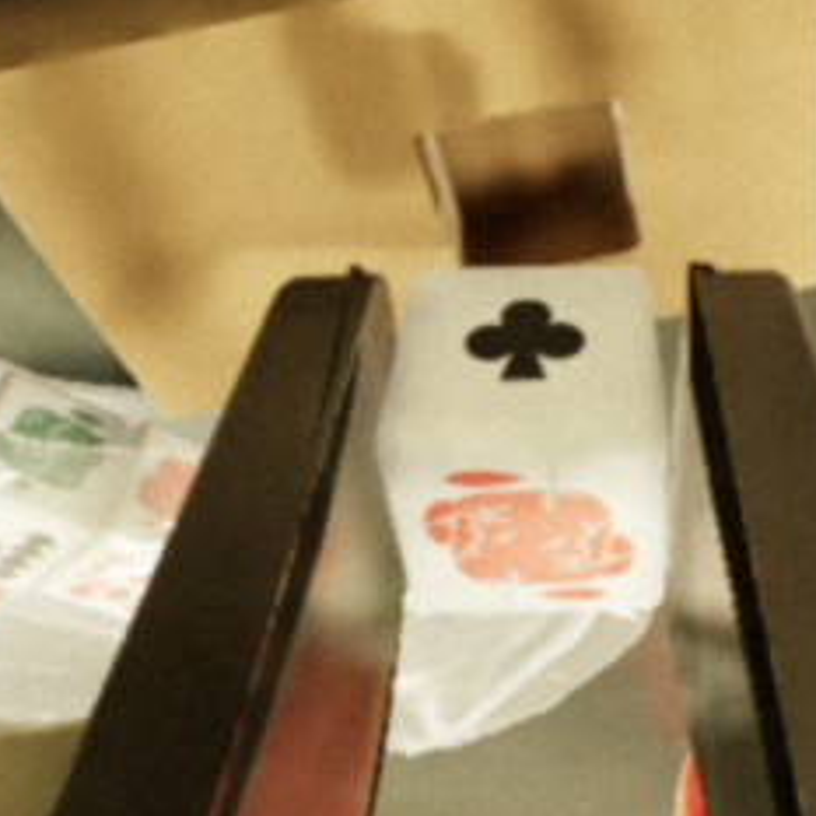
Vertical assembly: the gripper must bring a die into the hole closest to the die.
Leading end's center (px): [537, 348]
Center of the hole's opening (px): [534, 194]
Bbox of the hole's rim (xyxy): [409, 89, 643, 285]
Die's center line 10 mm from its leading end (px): [530, 457]
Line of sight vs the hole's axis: 37°
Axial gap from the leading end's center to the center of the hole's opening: 1.77 cm
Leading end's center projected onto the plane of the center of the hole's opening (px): [521, 199]
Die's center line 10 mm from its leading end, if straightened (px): [549, 465]
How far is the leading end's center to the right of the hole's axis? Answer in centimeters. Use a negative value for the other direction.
-0.12
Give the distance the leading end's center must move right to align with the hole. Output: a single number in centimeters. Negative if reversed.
+0.12
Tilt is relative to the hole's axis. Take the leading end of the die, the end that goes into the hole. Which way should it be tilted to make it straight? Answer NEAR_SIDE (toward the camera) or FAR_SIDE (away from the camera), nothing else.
NEAR_SIDE
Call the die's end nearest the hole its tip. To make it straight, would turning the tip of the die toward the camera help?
Yes
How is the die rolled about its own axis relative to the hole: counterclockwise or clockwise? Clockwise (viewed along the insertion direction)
Clockwise
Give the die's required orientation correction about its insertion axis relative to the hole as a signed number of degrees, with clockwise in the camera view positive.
-8°
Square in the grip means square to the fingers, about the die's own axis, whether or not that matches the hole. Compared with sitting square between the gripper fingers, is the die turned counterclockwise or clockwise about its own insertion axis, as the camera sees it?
Counterclockwise
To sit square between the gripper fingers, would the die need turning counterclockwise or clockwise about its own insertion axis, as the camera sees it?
Clockwise
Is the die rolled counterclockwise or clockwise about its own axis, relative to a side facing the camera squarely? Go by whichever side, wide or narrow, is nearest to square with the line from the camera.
Counterclockwise
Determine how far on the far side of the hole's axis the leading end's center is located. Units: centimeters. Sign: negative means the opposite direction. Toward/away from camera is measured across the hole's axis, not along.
+0.03
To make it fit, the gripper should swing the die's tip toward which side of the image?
Left
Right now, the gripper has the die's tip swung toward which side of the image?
Right
